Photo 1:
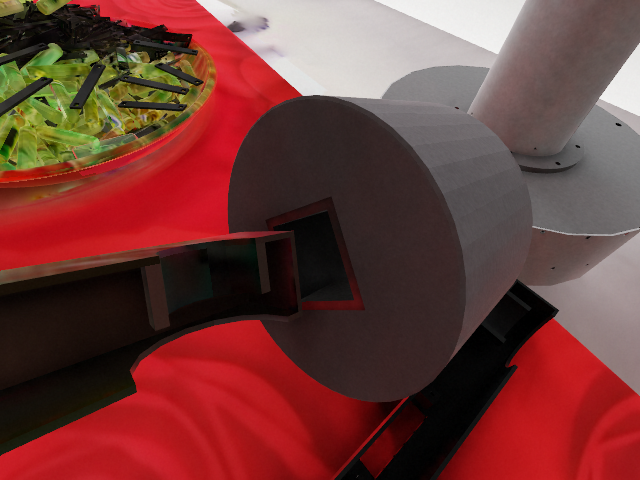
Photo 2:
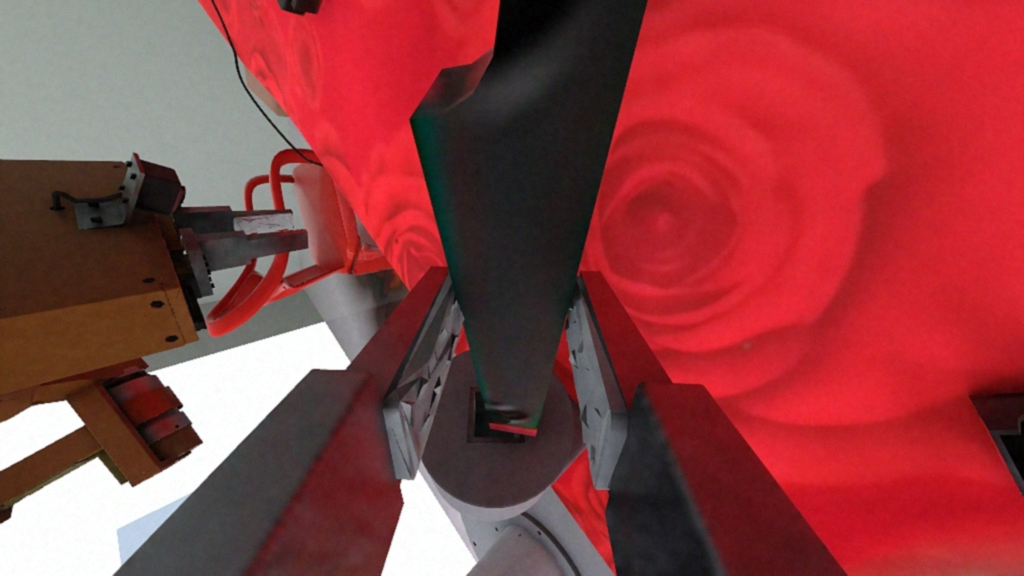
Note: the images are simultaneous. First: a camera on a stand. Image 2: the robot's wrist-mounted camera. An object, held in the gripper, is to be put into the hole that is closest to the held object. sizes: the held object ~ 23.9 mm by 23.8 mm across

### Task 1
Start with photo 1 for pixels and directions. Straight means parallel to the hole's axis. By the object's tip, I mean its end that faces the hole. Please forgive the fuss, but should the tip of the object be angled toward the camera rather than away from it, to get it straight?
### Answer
Yes
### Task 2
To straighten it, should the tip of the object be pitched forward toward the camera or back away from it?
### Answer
The tip should be pitched forward toward the camera.
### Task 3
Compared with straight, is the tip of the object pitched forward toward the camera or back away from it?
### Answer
The tip is pitched back away from the camera.
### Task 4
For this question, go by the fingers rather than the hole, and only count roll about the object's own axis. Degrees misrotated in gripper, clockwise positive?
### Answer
+6.7°
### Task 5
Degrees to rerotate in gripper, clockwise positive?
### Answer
-6.7°
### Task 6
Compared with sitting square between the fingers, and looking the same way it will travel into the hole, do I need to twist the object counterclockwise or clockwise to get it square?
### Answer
counterclockwise
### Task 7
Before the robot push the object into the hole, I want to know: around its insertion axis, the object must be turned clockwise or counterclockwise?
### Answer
Counterclockwise
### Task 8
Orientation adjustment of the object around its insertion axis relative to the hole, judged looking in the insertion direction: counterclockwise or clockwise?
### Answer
counterclockwise
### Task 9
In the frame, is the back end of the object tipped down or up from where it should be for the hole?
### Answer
up
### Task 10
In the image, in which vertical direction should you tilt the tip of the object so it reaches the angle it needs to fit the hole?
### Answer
Up
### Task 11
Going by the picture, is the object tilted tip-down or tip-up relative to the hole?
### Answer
tip-down
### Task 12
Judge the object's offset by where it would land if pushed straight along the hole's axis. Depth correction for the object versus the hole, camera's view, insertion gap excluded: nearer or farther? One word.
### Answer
nearer
